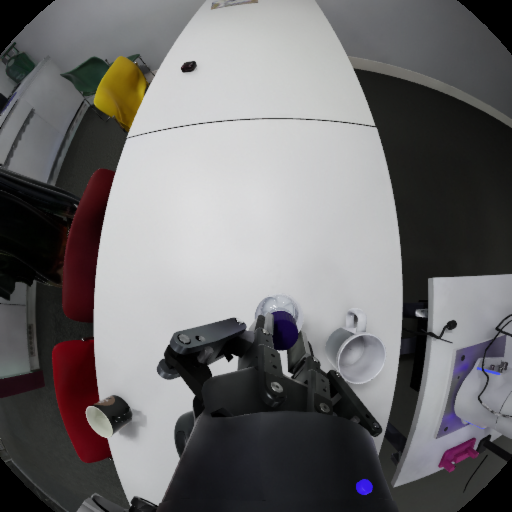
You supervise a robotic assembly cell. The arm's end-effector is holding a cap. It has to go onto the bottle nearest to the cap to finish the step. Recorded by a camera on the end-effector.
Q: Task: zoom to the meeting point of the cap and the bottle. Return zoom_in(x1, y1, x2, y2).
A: zoom_in(220, 270, 320, 370)
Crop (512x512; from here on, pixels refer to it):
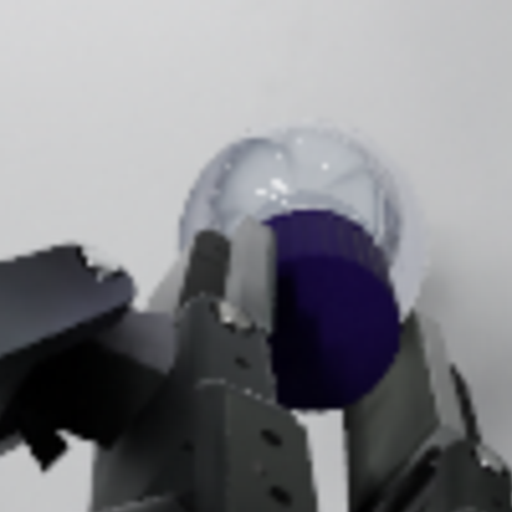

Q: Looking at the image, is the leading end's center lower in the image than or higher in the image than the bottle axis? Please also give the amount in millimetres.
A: higher, 0.4 mm

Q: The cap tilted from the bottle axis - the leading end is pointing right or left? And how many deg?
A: left, 2°

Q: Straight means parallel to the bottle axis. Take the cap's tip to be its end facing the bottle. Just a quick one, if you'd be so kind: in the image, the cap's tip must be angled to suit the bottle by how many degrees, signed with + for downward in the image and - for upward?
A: +14°

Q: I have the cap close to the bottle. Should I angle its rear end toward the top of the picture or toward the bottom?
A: Top

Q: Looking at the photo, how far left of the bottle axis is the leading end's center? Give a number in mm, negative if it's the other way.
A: 0.4

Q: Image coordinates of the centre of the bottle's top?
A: (305, 263)

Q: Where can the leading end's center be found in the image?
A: (306, 282)

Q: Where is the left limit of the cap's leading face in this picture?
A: (224, 283)

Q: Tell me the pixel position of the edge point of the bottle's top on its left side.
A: (231, 263)

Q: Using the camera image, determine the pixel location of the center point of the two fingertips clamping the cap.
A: (307, 317)

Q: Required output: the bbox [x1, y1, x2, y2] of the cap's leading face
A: [225, 205, 387, 355]

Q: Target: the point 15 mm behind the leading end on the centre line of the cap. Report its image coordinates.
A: (310, 314)

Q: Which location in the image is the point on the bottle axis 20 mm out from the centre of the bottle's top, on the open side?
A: (307, 275)

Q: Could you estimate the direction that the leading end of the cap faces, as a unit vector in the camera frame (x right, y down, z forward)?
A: [0.05, -0.07, 1.00]

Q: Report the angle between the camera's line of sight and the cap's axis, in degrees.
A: 22°

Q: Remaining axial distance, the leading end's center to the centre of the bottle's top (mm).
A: Hard to tell when looking along the axis: roughly 25 to 51 mm. A look from the side would help.

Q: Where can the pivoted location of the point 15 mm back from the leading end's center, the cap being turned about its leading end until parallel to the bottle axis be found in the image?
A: (307, 293)

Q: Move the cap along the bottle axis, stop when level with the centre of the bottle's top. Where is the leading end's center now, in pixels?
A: (304, 261)
